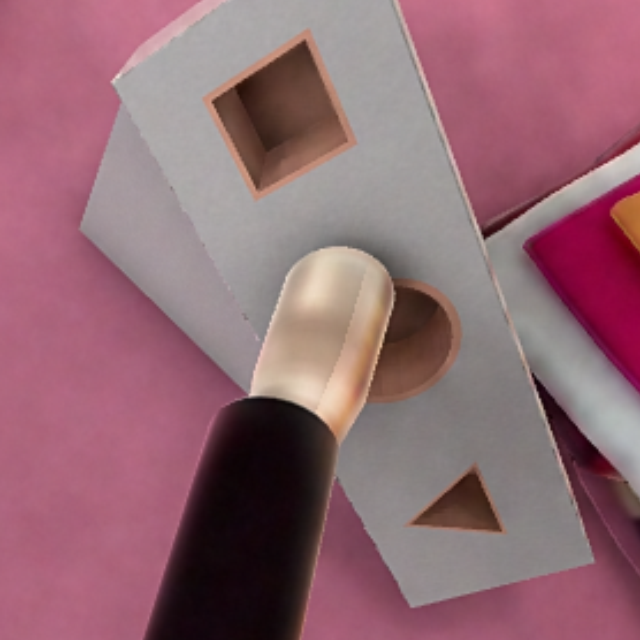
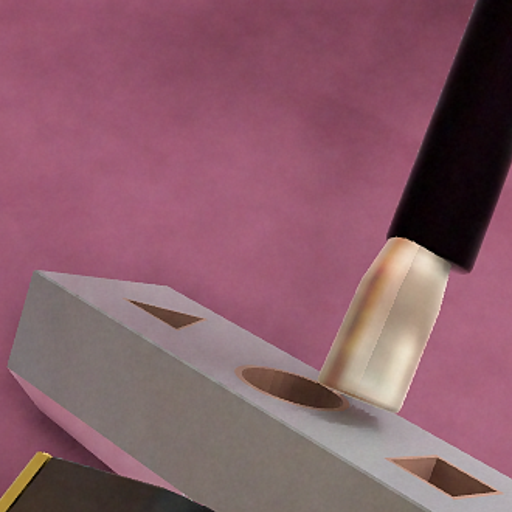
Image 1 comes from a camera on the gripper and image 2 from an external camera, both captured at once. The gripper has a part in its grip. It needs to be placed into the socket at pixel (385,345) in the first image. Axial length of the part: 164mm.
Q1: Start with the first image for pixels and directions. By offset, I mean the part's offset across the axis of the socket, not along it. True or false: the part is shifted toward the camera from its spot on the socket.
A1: True
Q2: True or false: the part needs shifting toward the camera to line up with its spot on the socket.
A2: False
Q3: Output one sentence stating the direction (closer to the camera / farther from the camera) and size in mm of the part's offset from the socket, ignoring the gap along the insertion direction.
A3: The part is 17.0 mm closer to the camera.
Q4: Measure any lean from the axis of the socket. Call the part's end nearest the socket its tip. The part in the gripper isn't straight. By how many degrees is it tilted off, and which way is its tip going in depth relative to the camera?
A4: 11°, tip toward the camera
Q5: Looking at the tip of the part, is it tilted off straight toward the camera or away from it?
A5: Toward
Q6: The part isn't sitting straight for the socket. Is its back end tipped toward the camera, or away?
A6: Away
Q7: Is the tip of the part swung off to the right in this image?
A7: Yes.
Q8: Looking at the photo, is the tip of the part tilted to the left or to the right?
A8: To the right.
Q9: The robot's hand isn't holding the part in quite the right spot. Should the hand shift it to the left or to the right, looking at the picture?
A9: It should shift it to the right.
